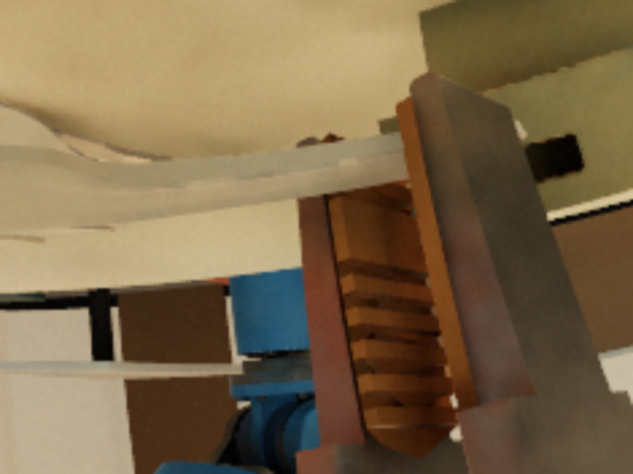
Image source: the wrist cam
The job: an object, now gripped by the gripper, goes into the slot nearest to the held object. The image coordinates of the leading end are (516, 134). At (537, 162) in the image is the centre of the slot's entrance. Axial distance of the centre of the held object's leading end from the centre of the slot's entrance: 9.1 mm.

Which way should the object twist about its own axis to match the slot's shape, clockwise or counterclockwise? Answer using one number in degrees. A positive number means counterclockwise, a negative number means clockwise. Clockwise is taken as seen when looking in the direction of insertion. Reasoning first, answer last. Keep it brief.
Across its leading end, its midline runs from (511, 127) to (521, 142)
Matched to the slot, that would run from (514, 126) to (518, 143)
So it's rolled about 18° counterclockwise
Answer: -18

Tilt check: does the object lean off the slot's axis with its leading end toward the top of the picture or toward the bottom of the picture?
Up

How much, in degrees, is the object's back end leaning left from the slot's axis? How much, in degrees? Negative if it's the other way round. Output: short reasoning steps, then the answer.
Leading end at (516, 134)
50 mm back along its center line: (307, 172)
If it were straight, that would be at (382, 151)
The difference has a component of 79.5 px left
At about 8.56 px/mm, that's 79.5 / 8.56 = 9.3 mm
Its back end leans asin(9.3 / 50) = 11° that way, so its leading end points right
Answer: +11

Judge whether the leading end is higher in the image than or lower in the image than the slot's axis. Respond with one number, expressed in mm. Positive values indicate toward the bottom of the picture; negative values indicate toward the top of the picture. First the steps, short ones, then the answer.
Leading end at (516, 134), slot at (537, 162)
Gap along the axis ≈ 9.1 mm
Pushed straight in, it lands at (531, 132)
Its miss has a component of 30.1 px toward the top of the picture
Scale that way ≈ 5.93 px/mm
Offset = 30.1 / 5.93 = 5.1 mm
Answer: -5.1

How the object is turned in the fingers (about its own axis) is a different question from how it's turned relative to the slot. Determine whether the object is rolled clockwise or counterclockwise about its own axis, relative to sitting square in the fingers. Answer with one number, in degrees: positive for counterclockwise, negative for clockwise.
+8

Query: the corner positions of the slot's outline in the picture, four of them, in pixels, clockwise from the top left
(491, 153), (574, 130), (586, 170), (501, 193)

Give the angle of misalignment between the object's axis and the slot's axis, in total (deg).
11 degrees
